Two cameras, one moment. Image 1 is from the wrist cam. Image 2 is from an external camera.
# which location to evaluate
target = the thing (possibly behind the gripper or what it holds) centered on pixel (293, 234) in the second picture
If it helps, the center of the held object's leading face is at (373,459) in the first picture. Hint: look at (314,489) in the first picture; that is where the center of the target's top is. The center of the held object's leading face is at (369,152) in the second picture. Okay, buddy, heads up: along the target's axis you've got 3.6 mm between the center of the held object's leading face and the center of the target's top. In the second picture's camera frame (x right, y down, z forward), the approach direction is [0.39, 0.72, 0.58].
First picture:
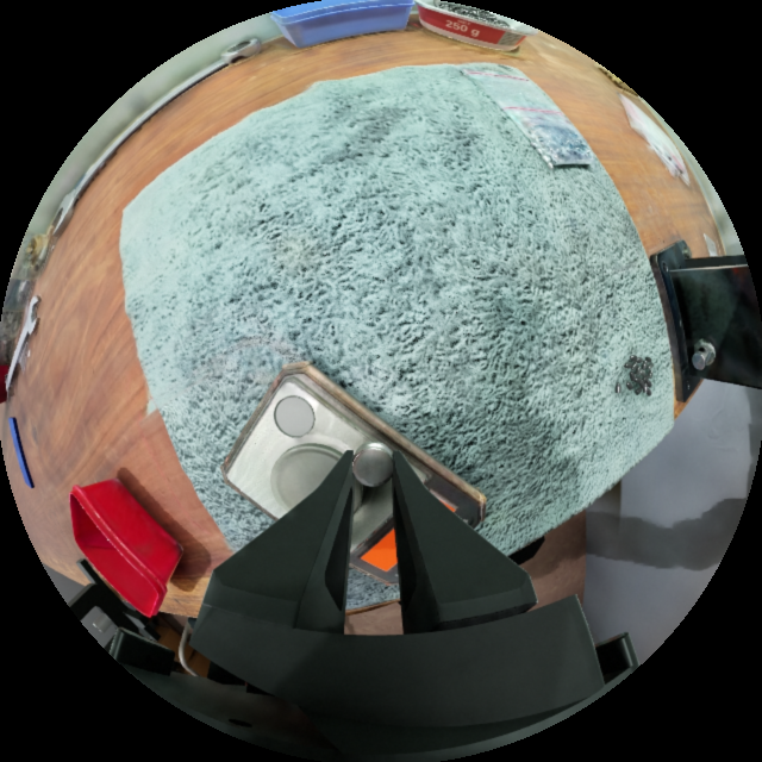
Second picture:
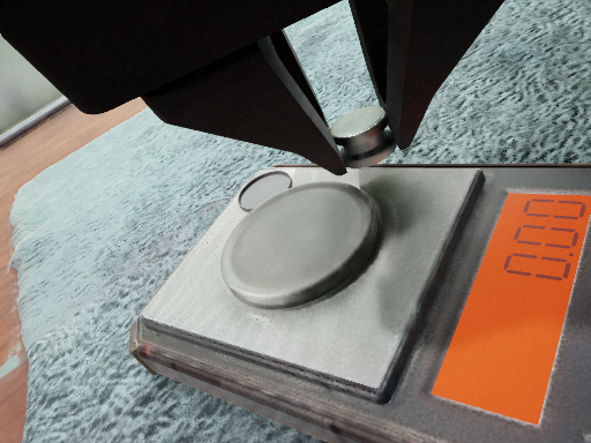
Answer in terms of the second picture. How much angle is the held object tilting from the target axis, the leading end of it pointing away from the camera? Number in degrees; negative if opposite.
-4.6
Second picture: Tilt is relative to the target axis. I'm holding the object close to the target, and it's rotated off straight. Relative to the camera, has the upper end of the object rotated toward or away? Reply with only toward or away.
away
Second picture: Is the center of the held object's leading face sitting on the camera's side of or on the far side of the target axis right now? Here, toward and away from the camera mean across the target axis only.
Far side
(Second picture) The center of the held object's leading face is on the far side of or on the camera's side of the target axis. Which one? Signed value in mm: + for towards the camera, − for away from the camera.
-16
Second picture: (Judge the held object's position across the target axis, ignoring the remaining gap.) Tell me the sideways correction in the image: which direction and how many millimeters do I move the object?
Left, 29 mm
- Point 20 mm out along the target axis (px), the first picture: (304,512)
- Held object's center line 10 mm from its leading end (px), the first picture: (373,467)
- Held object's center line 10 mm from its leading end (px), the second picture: (357,123)
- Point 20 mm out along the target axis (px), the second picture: (262,179)
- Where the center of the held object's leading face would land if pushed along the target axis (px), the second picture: (373,162)
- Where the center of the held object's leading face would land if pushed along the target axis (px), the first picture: (373,456)
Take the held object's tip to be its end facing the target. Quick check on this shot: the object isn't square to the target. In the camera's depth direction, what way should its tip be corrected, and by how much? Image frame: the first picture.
Toward the camera, 4.4°
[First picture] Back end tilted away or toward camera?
toward
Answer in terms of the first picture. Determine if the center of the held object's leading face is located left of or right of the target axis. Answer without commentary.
Right
